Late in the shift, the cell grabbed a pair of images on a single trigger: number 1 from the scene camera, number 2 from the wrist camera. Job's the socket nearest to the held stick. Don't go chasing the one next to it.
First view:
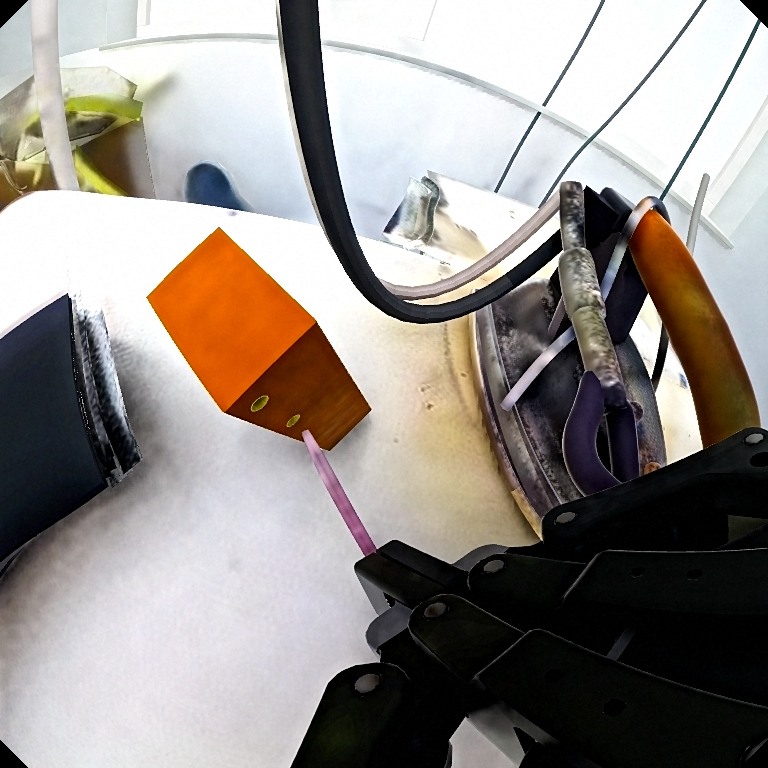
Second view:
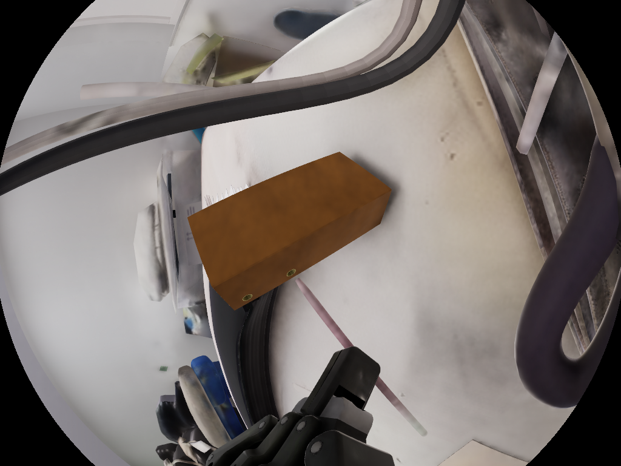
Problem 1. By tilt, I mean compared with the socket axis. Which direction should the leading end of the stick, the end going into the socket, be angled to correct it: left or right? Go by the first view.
left
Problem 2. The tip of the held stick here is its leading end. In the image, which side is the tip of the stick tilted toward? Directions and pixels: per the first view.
Right
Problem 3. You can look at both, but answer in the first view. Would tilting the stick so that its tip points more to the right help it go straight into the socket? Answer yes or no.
no
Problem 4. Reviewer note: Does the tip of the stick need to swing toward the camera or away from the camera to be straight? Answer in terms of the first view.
The tip needs to swing 6° away from the camera.
